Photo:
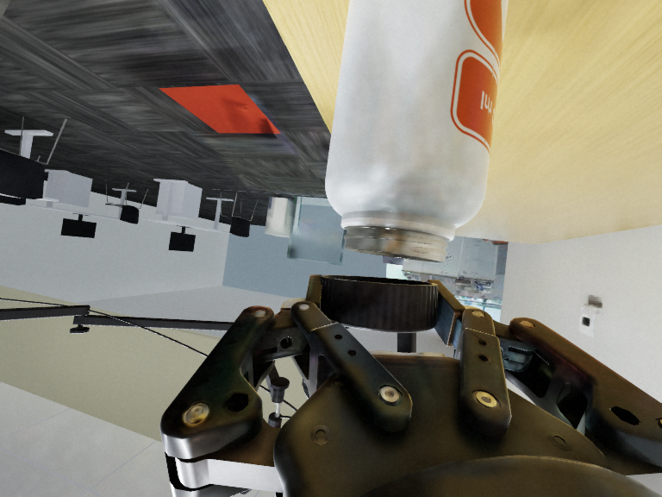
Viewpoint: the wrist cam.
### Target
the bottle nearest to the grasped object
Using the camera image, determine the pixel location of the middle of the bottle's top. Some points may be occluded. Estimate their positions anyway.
(391, 255)
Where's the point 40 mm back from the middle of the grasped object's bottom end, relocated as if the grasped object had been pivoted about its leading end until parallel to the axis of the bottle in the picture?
(367, 346)
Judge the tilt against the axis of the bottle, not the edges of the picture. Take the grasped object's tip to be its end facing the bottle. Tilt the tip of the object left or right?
Right
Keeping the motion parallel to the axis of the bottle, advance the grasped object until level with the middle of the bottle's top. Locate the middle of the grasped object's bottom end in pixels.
(380, 254)
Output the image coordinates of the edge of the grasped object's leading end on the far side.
(378, 277)
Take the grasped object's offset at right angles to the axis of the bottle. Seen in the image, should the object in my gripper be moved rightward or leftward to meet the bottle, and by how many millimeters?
Rightward, 6.8 mm
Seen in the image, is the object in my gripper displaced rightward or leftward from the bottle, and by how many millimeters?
Leftward, 6.8 mm
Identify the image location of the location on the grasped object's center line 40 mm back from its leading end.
(373, 347)
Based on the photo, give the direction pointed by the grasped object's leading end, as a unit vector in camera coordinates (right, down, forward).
[0.07, -1.00, 0.05]
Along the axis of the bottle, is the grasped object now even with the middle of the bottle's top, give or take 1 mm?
no
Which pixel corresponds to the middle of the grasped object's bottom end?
(376, 279)
